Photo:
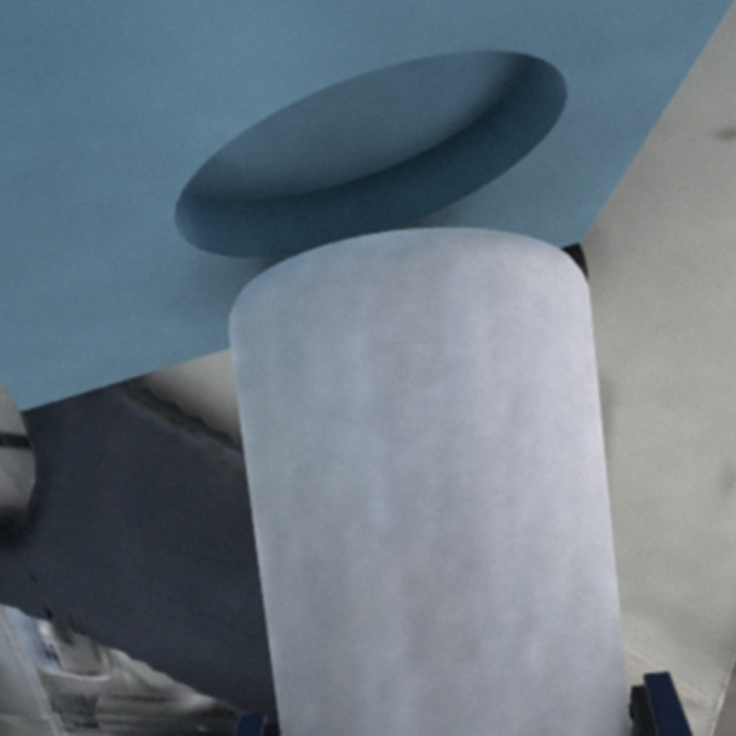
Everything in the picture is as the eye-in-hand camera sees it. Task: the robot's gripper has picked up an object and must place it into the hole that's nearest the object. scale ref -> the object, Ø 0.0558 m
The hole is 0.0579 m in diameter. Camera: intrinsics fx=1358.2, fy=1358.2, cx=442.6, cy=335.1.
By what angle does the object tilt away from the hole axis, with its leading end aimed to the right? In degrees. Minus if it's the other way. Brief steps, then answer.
Leading end at [407, 289]
50 mm back along its center line: [443, 610]
If it were straight, that would be at [521, 594]
The difference has a component of 78.0 px to the left
At about 6.86 px/mm, that's 78.0 / 6.86 = 11.4 mm
Its back end leans asin(11.4 / 50) = 13° that way, so its leading end points to the right
=> 13
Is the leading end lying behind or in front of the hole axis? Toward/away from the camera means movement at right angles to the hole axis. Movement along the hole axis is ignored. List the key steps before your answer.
Leading end at [407, 289], hole at [375, 165]
Gap along the axis ≈ 11.7 mm
Pushed straight in, it lands at [382, 223]
Its miss has a component of 56.9 px away from the viewer
Scale that way ≈ 2.35 px/mm
Offset = 56.9 / 2.35 = 24.2 mm
=> behind
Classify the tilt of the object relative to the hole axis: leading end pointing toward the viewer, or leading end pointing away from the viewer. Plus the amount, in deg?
5° away
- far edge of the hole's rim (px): [397, 228]
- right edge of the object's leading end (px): [575, 264]
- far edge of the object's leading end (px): [424, 342]
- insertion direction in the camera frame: [-0.34, -0.91, 0.24]
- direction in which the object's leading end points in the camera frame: [-0.11, -0.94, 0.32]
